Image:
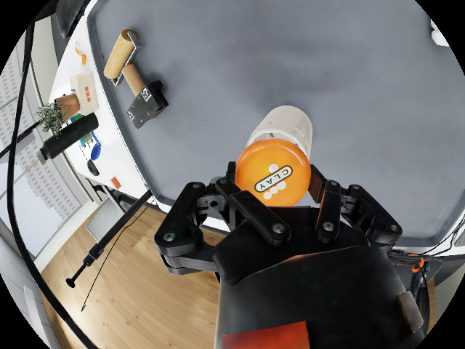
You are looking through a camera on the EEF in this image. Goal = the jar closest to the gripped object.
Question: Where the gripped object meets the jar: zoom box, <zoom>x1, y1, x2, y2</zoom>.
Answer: <zoom>210, 90, 350, 230</zoom>
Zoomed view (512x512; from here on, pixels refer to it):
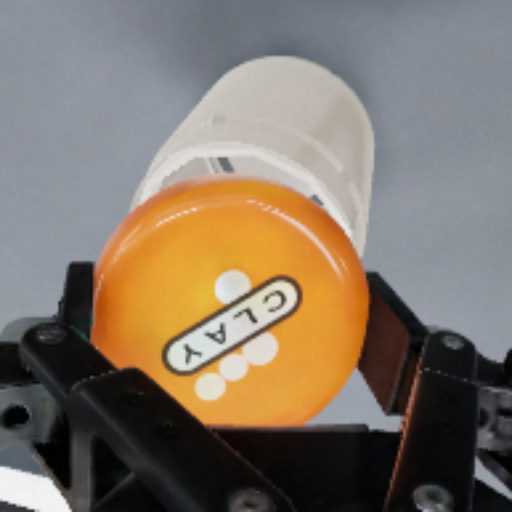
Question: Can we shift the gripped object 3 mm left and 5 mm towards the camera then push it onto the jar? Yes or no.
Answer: No. Tilt the gripped object's tail end 16.9° left and 24.2° away from the camera, pivoting on its leading end. Then make that move, and push it straight on.
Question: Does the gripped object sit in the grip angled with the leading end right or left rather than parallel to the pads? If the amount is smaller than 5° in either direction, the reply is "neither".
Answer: neither
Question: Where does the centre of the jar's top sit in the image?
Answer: (238, 254)
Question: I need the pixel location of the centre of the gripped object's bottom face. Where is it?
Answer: (226, 309)
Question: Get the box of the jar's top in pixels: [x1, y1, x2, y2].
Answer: [132, 147, 351, 344]
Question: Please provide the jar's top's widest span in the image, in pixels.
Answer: 227 px
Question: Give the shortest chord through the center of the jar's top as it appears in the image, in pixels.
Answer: 187 px
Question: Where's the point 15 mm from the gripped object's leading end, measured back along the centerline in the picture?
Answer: (236, 331)
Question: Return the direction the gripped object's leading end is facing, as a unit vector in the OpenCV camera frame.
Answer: [0.04, -0.36, 0.93]
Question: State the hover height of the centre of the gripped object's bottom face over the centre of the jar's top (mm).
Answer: 19 mm
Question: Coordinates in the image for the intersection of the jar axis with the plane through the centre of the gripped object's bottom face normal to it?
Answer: (221, 292)
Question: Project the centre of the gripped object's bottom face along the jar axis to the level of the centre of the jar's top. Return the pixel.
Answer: (242, 270)
